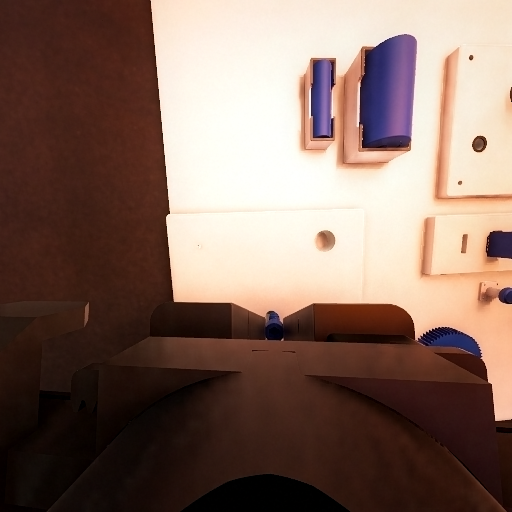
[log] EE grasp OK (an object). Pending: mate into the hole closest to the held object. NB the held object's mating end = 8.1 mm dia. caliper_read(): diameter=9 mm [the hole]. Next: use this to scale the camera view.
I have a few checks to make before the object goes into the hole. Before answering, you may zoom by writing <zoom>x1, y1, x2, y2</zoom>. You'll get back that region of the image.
<zoom>210, 280, 310, 380</zoom>
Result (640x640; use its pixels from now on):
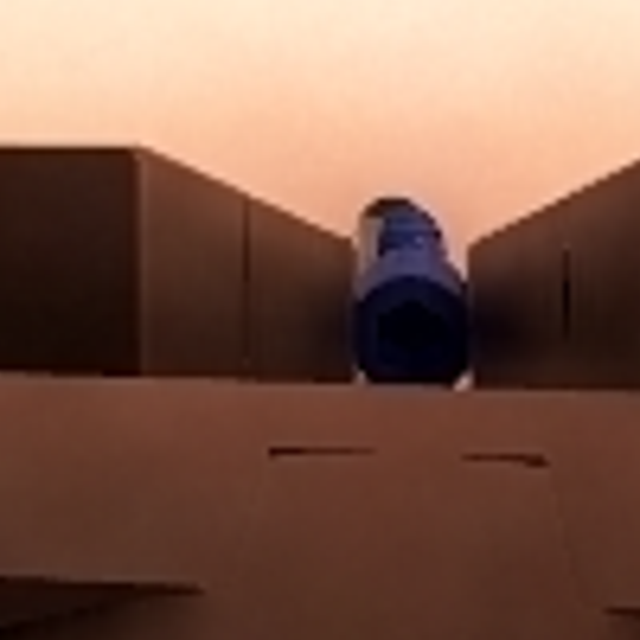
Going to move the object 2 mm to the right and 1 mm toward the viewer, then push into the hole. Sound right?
No. That move goes the wrong way. Tilt the object's tail end 6° to the right and 9° away from the viewer, pivoting on its leading end. Shift the object 2 mm to the left and 1 mm toward the viewer. Then slide it straight in.
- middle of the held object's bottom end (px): (411, 239)
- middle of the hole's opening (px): (391, 231)
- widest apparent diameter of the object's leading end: 67 px
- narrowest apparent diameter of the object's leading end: 64 px
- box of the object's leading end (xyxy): [378, 206, 444, 272]
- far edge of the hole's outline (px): (402, 264)
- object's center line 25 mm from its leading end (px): (412, 323)
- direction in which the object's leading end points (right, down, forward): [0.10, 0.00, 1.00]
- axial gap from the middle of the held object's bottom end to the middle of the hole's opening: 2 mm
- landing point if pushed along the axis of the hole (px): (408, 231)
